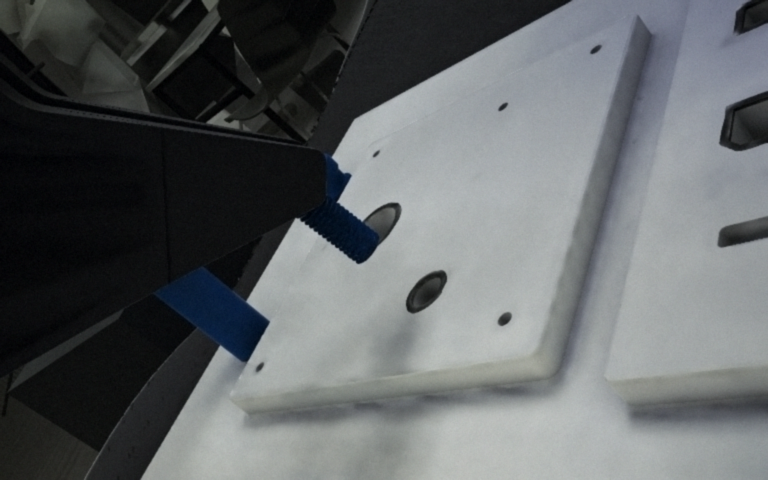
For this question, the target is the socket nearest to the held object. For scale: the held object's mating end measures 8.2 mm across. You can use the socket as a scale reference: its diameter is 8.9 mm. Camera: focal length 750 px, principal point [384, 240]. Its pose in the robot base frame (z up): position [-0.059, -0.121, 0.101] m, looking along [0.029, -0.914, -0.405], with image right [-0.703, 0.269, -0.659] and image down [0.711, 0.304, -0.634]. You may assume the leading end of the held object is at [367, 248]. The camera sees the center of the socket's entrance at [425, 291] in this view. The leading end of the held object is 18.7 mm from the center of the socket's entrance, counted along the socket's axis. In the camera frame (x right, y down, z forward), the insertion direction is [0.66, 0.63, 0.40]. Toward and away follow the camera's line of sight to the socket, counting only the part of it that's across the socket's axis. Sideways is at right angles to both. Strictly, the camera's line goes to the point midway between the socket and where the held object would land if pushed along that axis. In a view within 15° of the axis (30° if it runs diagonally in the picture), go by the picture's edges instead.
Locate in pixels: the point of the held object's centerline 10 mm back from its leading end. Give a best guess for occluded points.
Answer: [334, 223]

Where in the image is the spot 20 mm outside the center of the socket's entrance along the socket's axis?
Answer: [369, 237]

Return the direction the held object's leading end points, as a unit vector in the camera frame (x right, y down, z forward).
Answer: [0.72, 0.56, 0.41]

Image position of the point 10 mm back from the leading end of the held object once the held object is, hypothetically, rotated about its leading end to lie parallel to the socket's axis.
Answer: [337, 220]

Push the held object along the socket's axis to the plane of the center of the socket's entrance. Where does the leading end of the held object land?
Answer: [420, 298]

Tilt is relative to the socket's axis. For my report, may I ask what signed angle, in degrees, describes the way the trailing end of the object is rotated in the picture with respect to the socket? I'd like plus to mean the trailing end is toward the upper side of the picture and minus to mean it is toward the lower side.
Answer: -5°

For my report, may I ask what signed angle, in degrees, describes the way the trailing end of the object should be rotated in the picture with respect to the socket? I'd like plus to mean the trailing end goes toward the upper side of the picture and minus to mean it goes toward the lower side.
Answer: +5°

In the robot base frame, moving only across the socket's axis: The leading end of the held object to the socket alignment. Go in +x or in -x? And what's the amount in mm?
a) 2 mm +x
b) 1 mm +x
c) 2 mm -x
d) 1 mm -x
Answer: c

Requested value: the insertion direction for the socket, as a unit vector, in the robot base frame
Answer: [0.00, 0.00, -1.00]

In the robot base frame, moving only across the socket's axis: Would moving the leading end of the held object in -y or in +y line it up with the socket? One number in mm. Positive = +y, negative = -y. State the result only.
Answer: -1

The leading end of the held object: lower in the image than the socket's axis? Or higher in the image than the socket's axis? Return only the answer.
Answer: lower
